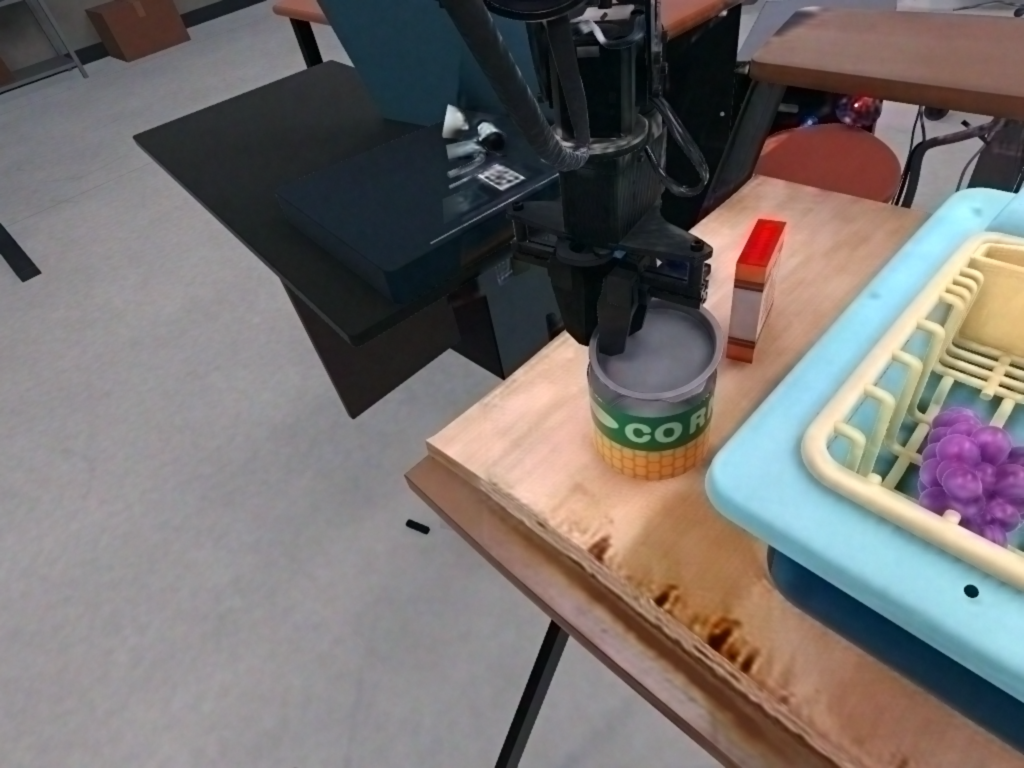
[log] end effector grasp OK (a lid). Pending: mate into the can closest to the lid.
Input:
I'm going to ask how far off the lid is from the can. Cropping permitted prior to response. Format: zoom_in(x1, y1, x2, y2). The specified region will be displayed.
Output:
zoom_in(540, 220, 780, 460)
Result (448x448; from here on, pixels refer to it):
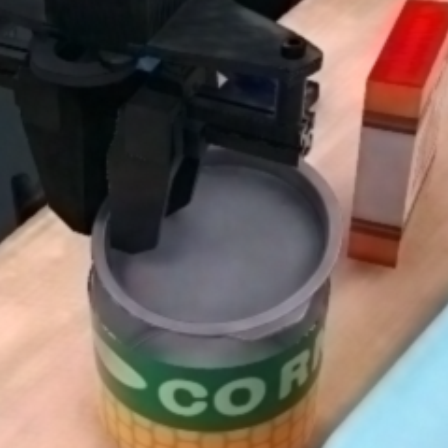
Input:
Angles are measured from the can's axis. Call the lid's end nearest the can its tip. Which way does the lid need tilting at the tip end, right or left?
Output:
Left
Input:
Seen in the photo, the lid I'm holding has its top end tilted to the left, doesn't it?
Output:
Yes
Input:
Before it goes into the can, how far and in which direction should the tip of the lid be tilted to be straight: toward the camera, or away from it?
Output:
10° toward the camera
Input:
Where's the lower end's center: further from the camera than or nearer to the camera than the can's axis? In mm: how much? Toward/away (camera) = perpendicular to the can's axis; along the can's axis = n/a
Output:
Further, 1.3 mm
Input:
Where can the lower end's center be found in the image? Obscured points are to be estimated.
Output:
(214, 250)
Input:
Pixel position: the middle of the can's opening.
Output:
(206, 285)
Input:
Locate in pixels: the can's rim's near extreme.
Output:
(205, 370)
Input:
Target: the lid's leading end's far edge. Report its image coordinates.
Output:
(214, 169)
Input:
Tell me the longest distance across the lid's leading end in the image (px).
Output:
216 px
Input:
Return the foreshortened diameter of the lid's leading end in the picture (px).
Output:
168 px
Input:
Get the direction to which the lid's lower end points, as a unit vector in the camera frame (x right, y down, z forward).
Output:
[0.24, 0.56, 0.79]
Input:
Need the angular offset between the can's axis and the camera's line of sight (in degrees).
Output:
46°
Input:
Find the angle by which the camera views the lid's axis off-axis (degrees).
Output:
37°
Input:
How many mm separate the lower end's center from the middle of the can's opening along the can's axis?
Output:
11.9 mm
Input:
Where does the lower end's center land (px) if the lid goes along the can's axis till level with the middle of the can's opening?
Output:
(214, 281)
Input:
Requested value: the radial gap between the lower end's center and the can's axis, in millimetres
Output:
2.5 mm
